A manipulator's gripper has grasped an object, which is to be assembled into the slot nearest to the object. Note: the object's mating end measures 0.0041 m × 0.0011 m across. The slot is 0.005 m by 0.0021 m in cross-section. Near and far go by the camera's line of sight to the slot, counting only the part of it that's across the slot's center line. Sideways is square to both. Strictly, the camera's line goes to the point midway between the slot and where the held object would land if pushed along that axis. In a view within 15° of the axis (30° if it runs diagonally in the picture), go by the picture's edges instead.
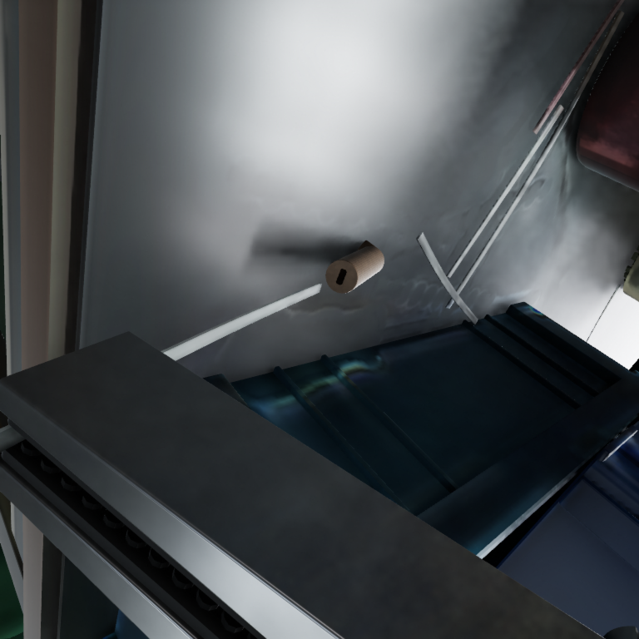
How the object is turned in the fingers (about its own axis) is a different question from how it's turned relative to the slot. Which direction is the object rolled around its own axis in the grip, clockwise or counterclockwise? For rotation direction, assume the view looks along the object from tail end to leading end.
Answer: Counterclockwise

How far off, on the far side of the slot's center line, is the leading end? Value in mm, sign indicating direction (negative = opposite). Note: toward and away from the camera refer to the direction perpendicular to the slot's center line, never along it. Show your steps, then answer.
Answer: Leading end at [319, 287], slot at [341, 276]
Gap along the axis ≈ 1.2 mm
Pushed straight in, it lands at [320, 286]
Its miss has a component of 23.0 px away from the camera
Scale that way ≈ 3.07 px/mm
Offset = 23.0 / 3.07 = 7.5 mm
=> 7.5

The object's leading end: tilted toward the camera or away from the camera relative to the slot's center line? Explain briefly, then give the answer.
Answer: If it were straight, the object would be seen about 23° from end-on
It's seen about 27° from end-on
Its tail end leans 27 - 23 = 4° away from the camera, so its leading end points toward the camera
=> Toward
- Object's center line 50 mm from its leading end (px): [226, 333]
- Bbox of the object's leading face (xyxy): [316, 282, 321, 292]
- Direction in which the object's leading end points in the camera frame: [0.40, -0.25, 0.88]
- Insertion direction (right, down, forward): [0.34, -0.25, 0.91]
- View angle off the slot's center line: 20°
